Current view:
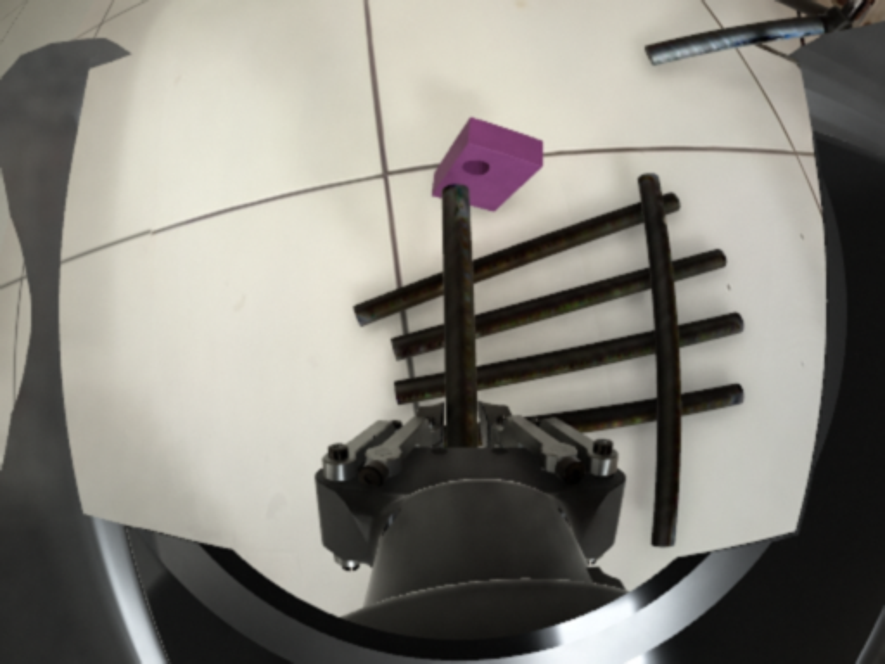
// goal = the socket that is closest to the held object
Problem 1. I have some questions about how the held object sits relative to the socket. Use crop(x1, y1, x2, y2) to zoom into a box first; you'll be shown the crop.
crop(390, 140, 570, 320)
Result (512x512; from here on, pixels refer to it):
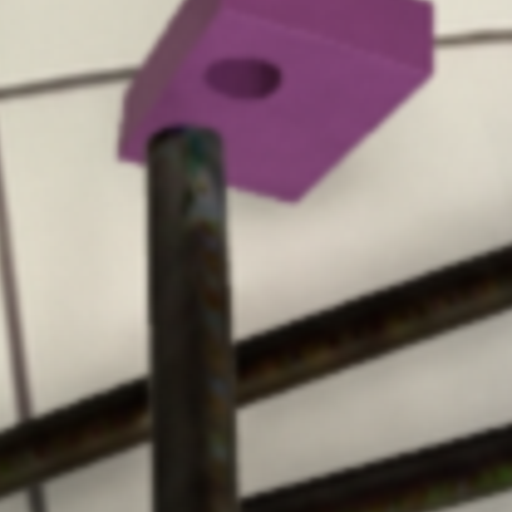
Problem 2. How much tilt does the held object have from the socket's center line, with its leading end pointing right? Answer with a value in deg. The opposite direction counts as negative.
-6
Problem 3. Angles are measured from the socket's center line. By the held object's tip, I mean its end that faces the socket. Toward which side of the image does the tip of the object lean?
Left
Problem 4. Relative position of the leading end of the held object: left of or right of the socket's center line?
Left
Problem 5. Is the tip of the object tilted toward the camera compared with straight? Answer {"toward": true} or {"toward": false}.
{"toward": false}
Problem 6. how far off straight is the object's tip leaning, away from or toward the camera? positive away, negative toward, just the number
+5°
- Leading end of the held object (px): [185, 147]
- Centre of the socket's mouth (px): [244, 78]
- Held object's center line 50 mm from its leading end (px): [192, 345]
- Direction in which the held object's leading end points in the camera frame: [-0.01, -0.96, 0.28]
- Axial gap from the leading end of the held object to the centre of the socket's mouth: 22.5 mm
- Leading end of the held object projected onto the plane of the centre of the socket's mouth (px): [194, 65]
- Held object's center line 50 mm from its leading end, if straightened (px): [165, 351]
